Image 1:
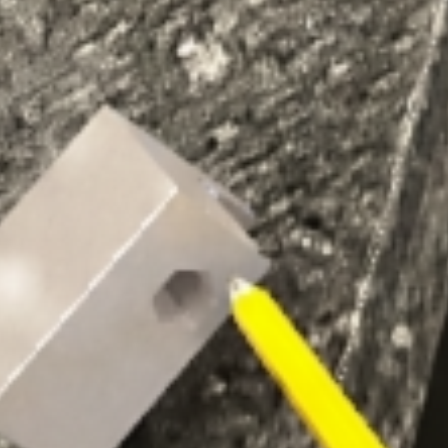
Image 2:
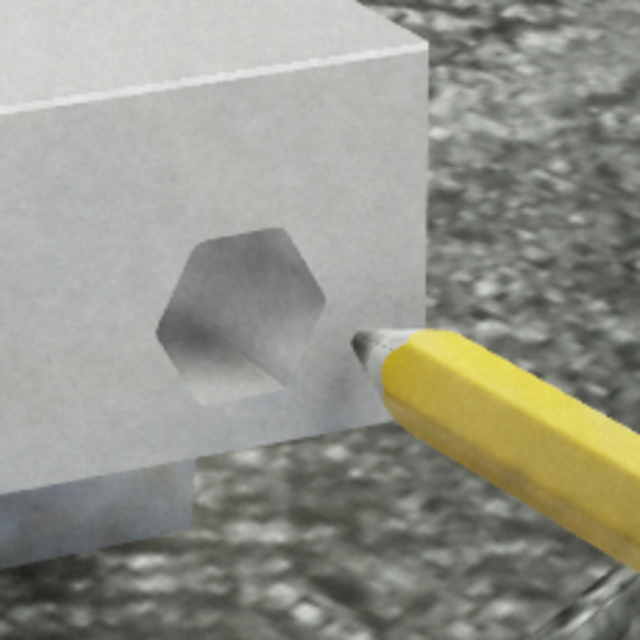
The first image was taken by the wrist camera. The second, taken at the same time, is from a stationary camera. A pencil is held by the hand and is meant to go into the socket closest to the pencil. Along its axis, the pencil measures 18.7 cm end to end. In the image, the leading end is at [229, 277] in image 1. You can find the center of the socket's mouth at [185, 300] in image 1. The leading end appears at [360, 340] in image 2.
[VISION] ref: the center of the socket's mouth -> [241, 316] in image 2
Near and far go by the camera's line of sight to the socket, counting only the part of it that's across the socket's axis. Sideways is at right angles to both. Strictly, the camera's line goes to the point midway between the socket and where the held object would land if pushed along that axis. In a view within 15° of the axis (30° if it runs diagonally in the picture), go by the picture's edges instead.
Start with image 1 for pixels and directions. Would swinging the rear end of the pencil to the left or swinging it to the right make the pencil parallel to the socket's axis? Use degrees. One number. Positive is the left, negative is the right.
-2
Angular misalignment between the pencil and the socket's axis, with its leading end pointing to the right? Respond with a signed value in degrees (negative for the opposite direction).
2
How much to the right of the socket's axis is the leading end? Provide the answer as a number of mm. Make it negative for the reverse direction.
9
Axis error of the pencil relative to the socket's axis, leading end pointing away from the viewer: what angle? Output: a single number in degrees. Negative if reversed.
4
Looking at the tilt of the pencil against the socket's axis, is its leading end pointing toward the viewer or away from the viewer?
Away
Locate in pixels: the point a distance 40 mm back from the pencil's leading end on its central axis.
[321, 405]
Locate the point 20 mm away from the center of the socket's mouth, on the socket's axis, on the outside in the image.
[232, 362]
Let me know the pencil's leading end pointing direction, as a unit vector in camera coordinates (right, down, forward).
[-0.34, -0.24, 0.91]
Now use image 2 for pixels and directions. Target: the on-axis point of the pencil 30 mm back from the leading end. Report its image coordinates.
[559, 456]
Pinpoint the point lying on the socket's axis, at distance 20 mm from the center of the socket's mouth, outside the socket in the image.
[371, 410]
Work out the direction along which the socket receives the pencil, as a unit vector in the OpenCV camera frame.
[-0.40, -0.31, 0.86]
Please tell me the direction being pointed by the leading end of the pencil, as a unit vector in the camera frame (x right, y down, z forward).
[-0.38, -0.24, 0.90]
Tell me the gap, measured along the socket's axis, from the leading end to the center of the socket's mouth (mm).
2 mm
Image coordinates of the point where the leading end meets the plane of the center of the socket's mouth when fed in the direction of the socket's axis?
[347, 331]
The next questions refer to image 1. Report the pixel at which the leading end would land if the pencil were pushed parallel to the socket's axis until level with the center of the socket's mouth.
[224, 271]
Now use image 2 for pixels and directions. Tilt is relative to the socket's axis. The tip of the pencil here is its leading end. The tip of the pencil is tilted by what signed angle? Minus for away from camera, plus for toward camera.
-4°
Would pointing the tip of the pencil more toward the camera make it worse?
No
